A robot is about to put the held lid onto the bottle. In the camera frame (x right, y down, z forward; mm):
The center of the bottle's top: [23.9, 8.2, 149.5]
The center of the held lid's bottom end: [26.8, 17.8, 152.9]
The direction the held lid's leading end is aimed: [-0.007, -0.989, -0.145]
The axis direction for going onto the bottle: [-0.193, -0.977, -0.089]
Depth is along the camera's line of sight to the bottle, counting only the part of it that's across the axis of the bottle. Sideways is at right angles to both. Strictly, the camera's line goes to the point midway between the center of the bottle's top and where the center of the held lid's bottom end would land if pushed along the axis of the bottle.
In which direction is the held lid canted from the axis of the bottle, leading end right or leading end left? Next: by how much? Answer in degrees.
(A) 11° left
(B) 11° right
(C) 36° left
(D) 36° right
B
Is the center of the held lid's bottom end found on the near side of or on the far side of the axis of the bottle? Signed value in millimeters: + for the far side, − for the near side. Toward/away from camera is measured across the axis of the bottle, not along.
2.6
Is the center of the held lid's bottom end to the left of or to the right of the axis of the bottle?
Right
